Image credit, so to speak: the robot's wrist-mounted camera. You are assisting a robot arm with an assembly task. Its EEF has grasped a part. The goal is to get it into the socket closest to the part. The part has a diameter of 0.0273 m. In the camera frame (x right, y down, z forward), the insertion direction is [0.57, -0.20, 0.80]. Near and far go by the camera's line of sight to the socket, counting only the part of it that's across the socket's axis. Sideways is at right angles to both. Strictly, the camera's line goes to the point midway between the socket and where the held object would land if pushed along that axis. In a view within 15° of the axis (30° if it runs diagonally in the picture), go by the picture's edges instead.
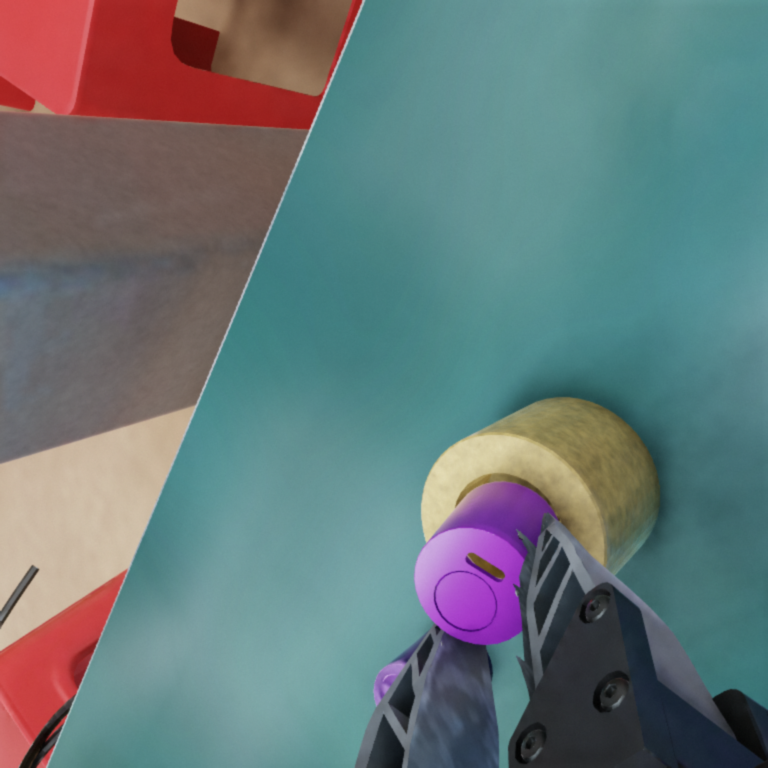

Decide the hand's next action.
Tilt the part's tail end 9° toward the top of the picture and 9° further from the camera, pivoting on its leading end. Move the part 3.6 mm further from the camera. Then slide it straight in.
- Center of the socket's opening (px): (506, 532)
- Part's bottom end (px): (507, 533)
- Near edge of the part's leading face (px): (546, 501)
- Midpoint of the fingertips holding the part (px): (490, 536)
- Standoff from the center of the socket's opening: 5.5 mm
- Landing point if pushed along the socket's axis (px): (516, 525)
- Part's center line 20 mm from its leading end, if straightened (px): (467, 563)
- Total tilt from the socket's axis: 13°
